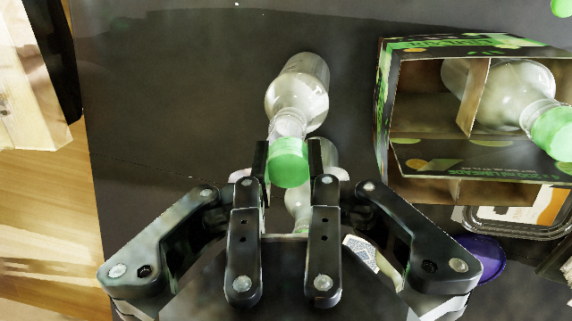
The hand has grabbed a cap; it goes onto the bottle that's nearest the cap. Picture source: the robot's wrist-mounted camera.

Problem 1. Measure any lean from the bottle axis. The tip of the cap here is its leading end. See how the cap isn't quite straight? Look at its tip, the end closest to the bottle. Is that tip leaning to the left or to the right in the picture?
Left
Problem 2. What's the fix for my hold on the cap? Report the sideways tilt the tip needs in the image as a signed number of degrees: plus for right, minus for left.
9°
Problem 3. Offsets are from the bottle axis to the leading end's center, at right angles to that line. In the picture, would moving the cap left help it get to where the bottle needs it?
Yes
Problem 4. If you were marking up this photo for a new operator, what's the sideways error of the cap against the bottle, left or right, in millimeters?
Right, 5.0 mm
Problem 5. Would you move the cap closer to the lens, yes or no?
Yes
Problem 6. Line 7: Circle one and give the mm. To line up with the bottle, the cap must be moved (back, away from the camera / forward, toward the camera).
Forward, toward the camera, 4.3 mm
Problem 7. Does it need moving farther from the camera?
No.
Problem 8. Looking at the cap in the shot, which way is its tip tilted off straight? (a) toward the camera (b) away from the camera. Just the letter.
a
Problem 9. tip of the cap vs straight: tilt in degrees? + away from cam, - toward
-6°
